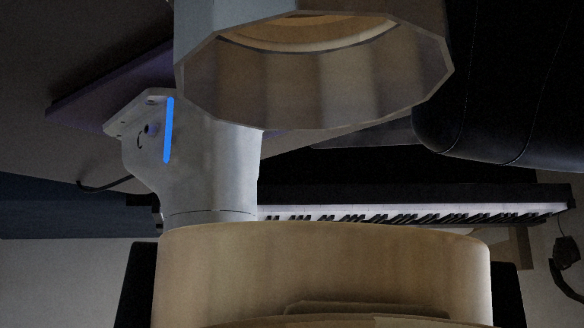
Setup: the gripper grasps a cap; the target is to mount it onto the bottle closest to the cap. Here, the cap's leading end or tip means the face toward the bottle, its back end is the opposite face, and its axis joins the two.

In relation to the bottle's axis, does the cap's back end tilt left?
yes

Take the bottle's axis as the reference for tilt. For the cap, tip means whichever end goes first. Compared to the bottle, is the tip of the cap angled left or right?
Right.

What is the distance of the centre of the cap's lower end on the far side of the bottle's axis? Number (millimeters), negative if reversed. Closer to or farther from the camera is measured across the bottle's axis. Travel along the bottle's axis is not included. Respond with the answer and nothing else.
+6

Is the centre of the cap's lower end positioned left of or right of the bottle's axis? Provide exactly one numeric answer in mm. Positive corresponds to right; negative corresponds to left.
0

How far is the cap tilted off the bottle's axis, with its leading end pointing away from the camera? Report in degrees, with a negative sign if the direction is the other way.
-2

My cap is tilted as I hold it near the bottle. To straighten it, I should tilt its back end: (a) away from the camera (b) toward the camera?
b

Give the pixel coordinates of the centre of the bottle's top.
(313, 83)

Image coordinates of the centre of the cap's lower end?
(321, 244)

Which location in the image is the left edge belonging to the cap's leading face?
(165, 239)

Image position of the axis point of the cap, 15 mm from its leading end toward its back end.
(319, 314)

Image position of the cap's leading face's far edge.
(322, 258)

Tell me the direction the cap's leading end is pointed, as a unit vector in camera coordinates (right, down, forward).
[0.04, -0.97, 0.25]

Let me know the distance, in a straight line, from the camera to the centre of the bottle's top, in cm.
13.2 cm

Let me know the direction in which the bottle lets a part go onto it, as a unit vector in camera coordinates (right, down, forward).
[-0.04, -0.96, 0.28]

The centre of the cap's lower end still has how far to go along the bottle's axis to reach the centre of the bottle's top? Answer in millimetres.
36 mm
